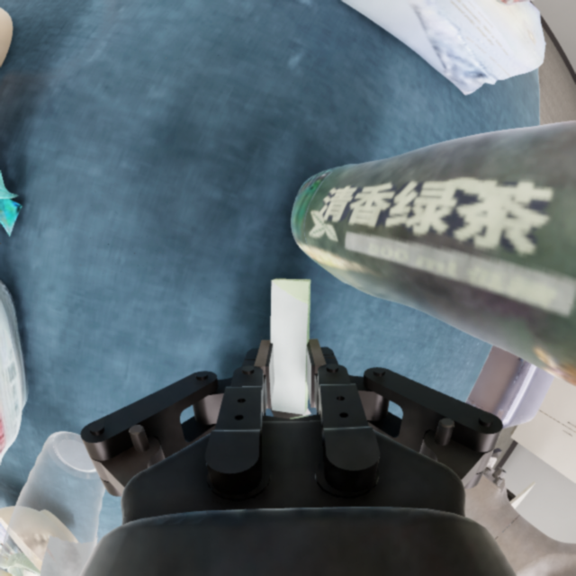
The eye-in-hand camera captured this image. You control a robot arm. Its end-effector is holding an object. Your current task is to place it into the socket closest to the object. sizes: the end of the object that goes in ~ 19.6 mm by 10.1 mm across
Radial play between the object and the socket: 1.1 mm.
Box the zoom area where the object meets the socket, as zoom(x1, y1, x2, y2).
zoom(200, 290, 360, 450)
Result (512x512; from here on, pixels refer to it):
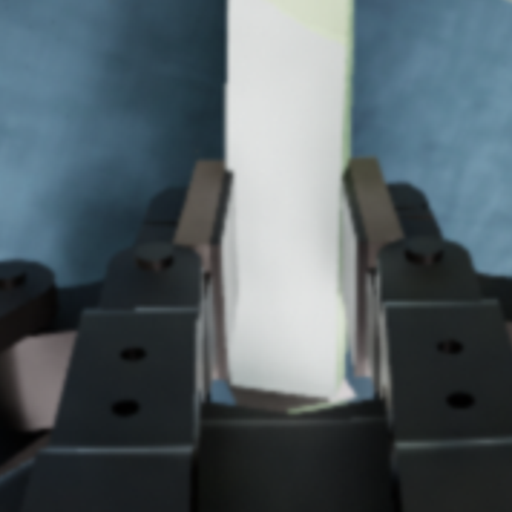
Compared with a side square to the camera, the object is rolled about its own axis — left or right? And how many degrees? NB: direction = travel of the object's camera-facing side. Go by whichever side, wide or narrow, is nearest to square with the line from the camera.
left, 14°
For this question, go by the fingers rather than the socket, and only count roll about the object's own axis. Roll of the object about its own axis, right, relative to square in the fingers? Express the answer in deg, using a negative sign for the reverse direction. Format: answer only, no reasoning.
-15
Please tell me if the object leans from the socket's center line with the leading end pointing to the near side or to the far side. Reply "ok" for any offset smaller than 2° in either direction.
near side
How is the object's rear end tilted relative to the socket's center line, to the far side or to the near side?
far side
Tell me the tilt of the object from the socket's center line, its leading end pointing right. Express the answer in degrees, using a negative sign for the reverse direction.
0
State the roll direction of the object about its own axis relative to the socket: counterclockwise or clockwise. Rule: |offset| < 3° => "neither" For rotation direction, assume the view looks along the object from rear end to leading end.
clockwise
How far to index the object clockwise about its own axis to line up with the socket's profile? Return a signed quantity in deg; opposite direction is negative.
-32
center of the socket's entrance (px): (289, 388)
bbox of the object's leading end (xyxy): [229, 361, 346, 401]
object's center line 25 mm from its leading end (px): (290, 257)
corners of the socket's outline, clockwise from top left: (224, 378), (333, 359), (356, 396), (241, 418)
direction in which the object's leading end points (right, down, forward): [-0.01, 0.99, 0.12]
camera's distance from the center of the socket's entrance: 17.4 cm
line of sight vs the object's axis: 59°
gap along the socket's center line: 3.5 mm
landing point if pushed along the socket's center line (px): (288, 395)
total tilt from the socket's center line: 7°
